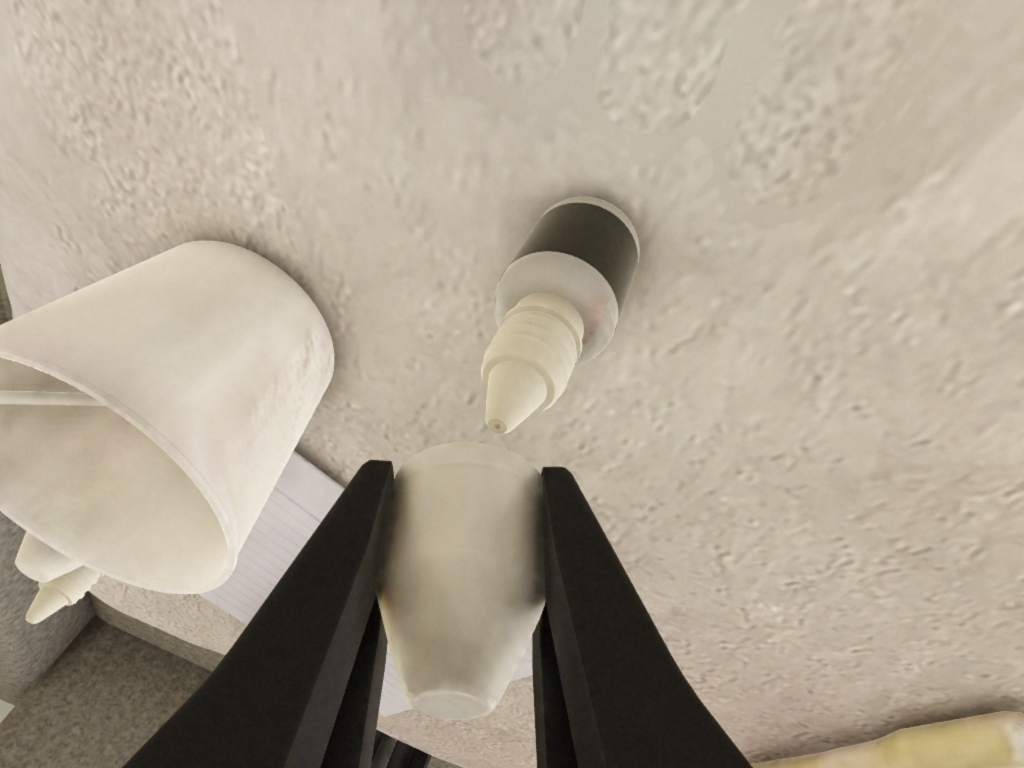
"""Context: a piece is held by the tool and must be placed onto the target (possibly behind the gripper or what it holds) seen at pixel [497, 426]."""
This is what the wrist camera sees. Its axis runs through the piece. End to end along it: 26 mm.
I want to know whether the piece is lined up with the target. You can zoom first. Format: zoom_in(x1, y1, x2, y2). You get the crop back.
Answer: zoom_in(250, 330, 650, 730)
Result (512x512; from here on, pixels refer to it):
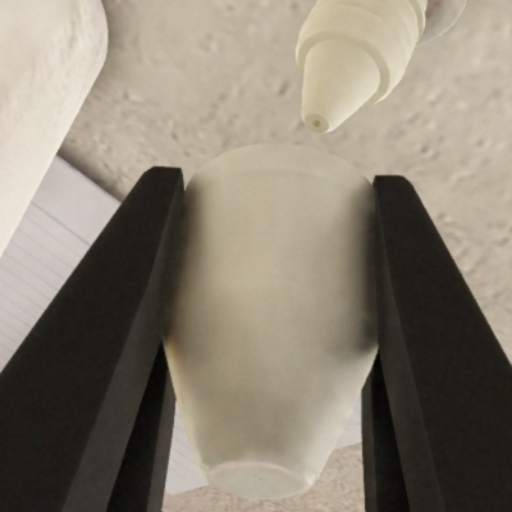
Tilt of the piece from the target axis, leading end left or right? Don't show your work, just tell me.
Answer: Left
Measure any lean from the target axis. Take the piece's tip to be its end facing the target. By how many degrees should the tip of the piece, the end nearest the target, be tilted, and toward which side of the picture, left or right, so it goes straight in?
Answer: 15° to the right
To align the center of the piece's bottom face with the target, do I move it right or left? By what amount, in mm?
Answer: Left, 0.3 mm
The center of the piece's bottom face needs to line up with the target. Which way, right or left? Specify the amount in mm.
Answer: Left, 0.3 mm
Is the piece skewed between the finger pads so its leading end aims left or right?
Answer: Right
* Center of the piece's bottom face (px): (282, 208)
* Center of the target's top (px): (317, 123)
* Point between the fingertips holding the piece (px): (278, 207)
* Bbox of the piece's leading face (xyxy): [184, 141, 381, 266]
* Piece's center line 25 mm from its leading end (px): (258, 469)
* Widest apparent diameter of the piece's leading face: 198 px
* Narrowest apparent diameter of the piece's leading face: 123 px
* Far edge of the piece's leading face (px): (259, 262)
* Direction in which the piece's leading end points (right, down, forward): [0.03, -0.67, 0.74]
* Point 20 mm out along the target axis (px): (253, 266)
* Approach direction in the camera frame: [0.28, -0.61, 0.74]
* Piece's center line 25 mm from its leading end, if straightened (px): (176, 449)
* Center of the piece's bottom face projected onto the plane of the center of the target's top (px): (319, 124)
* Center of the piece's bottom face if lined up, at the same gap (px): (279, 206)
